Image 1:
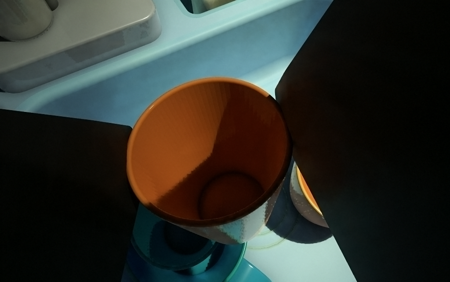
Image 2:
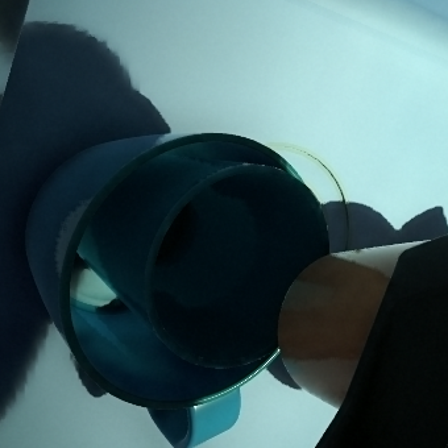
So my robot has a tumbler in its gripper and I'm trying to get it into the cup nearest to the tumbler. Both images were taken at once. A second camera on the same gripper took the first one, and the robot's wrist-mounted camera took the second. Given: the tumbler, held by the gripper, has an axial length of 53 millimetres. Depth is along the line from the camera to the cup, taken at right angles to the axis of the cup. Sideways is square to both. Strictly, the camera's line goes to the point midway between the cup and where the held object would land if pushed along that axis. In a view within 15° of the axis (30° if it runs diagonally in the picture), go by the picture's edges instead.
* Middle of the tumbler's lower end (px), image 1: (232, 205)
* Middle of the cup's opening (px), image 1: (177, 216)
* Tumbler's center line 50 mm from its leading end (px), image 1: (207, 145)
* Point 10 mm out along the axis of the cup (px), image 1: (174, 212)
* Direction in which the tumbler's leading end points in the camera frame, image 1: [0.15, 0.50, 0.85]
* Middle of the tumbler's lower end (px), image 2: (338, 324)
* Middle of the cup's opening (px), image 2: (246, 267)
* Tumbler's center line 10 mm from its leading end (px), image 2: (367, 329)
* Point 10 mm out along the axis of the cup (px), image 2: (275, 281)
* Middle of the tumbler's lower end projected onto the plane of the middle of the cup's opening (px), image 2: (320, 315)
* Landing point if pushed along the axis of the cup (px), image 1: (231, 208)
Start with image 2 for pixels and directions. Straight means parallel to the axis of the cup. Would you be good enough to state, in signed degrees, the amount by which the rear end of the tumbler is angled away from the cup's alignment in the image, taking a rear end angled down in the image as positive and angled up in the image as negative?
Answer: -9°
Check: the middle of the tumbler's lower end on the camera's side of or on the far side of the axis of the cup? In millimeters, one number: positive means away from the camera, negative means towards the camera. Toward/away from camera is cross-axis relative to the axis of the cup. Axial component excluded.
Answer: 23.0
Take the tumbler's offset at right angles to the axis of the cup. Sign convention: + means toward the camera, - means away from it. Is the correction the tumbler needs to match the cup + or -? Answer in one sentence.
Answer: The correction is +.
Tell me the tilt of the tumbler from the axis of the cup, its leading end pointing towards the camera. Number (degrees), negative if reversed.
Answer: -9
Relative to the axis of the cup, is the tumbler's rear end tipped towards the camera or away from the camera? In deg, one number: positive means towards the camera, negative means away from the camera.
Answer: 9
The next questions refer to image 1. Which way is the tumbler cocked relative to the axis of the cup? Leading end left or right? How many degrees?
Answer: Right, 11 degrees
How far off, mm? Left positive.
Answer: -22.9 mm
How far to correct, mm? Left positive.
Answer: 22.9 mm
